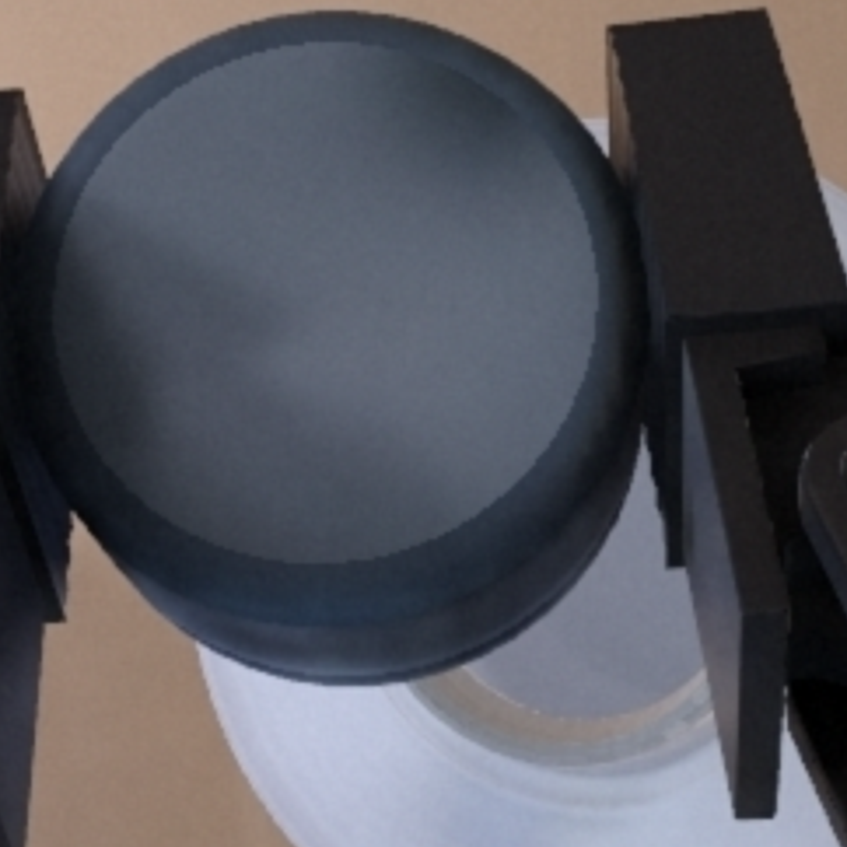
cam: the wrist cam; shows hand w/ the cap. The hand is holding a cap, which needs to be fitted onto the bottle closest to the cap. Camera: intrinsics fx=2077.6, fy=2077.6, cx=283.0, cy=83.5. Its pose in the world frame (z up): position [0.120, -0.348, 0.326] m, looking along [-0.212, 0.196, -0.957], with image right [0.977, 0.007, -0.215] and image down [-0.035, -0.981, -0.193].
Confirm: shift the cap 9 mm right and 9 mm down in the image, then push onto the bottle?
No. Swing the cap's back end 5° left and 13° down in the image, pivoting on its leading end. Then make that move, and guide it straight on.
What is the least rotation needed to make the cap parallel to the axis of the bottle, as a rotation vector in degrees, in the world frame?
[13, -5, 0]
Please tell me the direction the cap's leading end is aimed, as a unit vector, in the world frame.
[-0.09, -0.22, -0.97]
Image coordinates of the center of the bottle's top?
(558, 554)
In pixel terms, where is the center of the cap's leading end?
(354, 394)
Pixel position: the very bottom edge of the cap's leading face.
(350, 689)
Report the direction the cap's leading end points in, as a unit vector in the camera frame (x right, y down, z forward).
[0.12, 0.41, 0.90]
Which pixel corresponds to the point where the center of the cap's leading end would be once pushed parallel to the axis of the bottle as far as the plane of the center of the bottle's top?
(405, 408)
